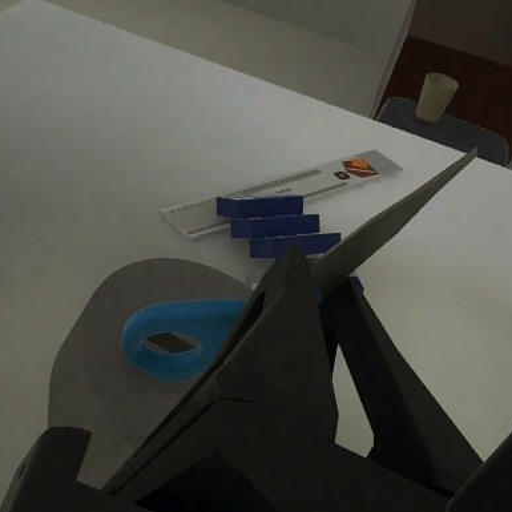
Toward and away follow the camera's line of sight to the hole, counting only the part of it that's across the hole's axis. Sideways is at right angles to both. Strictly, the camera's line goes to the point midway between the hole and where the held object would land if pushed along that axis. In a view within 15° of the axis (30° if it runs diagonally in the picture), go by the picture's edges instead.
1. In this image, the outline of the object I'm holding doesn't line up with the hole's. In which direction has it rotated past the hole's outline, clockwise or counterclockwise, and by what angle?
Counterclockwise, 6.1°.
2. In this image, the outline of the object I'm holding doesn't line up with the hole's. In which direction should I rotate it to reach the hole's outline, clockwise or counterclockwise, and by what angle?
Clockwise, 6.1°.
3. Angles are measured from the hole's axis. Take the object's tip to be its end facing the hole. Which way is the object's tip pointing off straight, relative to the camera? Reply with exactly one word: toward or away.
away
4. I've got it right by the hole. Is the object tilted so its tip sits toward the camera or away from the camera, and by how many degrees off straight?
Tip away from the camera, 11.1°
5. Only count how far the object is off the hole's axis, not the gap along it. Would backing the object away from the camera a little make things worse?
No
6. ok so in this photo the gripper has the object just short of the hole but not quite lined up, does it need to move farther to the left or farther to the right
farther to the right
